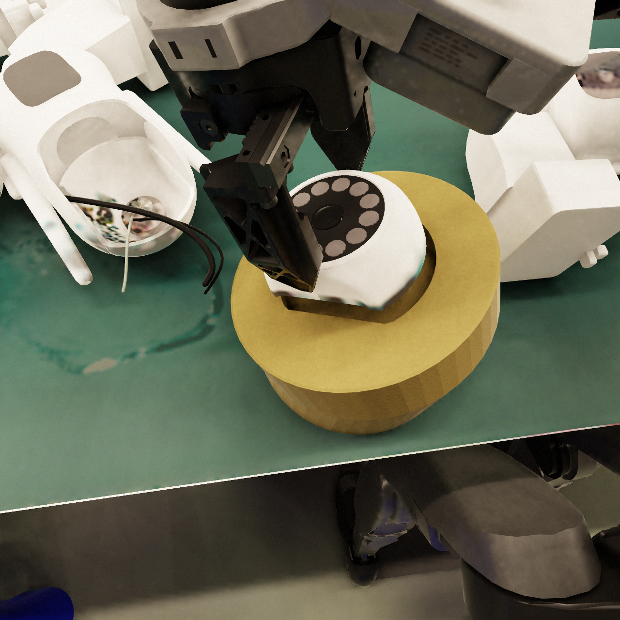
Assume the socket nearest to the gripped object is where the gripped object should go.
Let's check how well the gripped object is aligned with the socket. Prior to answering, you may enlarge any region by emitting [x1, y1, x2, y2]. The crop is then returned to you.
[150, 110, 490, 450]
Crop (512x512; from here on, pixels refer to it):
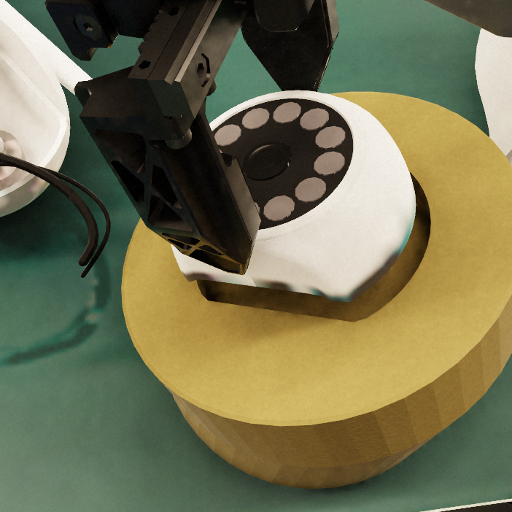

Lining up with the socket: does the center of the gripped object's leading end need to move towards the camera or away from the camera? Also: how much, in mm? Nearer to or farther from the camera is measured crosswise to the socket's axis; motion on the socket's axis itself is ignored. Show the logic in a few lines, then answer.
Leading end at (291, 219), socket at (306, 233)
Gap along the axis ≈ 8.3 mm
Pushed straight in, it lands at (297, 234)
Its miss has a component of 2.5 px away from the camera
Scale that way ≈ 2.18 px/mm
Offset = 2.5 / 2.18 = 1.1 mm
=> Towards, 1.1 mm

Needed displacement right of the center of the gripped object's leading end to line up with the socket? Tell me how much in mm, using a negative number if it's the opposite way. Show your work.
Leading end at (291, 219), socket at (306, 233)
Gap along the axis ≈ 8.3 mm
Pushed straight in, it lands at (297, 234)
Its miss has a component of 8.2 px left
Scale that way ≈ 2.91 px/mm
Offset = 8.2 / 2.91 = 2.8 mm
=> 2.8

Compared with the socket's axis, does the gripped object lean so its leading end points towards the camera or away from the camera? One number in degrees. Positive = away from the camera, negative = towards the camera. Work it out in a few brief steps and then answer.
Leading end at (291, 219)
20 mm back along its center line: (274, 180)
If it were straight, that would be at (275, 179)
The difference has a component of 0.6 px towards the camera
At about 2.23 px/mm, that's 0.6 / 2.23 = 0.3 mm
Its back end leans asin(0.3 / 20) = 1° that way, so its leading end points away from the camera
=> 1
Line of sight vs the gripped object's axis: 42 degrees
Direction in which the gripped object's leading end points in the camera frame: [0.32, 0.52, 0.79]
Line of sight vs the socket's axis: 41 degrees
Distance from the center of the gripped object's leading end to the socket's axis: 3.0 mm
